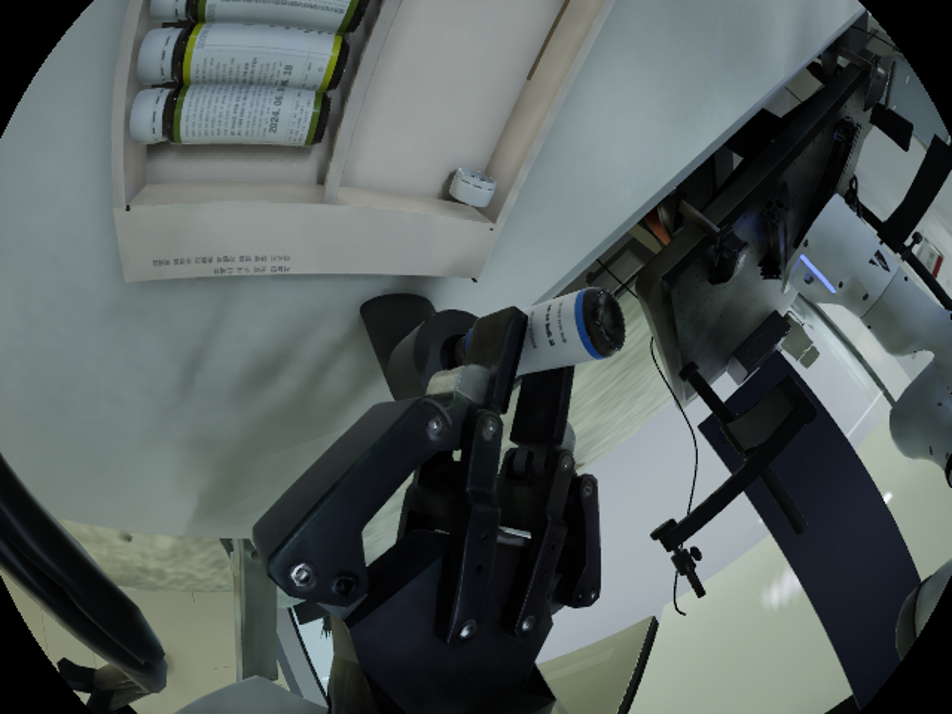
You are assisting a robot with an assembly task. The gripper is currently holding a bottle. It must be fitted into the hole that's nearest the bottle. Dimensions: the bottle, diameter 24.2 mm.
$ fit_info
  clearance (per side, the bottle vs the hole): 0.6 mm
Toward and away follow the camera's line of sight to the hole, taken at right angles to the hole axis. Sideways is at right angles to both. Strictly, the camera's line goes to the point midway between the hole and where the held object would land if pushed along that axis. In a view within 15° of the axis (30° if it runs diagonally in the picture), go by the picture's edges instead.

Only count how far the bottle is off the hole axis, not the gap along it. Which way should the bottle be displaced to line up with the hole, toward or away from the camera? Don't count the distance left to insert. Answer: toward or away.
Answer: away

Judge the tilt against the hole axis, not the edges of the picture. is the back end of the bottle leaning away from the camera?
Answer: yes

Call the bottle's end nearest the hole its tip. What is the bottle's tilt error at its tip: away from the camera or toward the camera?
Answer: The tip is off by 5° toward the camera.

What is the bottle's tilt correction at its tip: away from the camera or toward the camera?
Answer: The tip needs 5° away from the camera.

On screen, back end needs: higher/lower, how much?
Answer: Higher, 9°

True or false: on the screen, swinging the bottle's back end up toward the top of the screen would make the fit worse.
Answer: False
